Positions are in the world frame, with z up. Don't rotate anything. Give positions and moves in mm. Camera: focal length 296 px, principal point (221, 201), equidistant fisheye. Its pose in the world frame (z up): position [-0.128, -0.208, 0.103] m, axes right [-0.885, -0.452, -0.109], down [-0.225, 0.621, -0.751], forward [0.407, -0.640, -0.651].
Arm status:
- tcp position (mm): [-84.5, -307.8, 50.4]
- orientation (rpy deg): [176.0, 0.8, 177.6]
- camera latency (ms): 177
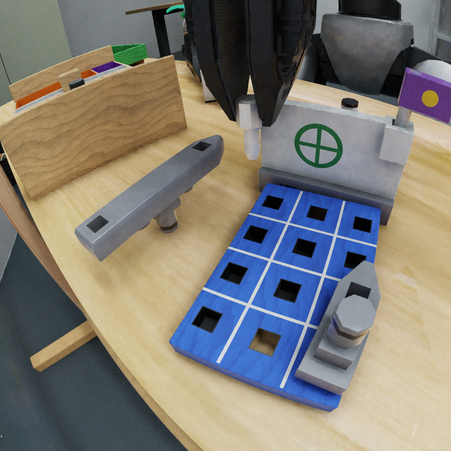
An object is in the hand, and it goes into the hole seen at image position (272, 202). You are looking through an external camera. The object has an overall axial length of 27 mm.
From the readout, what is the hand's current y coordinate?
-307.8 mm
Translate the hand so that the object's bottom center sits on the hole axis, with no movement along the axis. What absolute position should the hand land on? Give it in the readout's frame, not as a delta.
[-92.4, -311.7, 50.4]
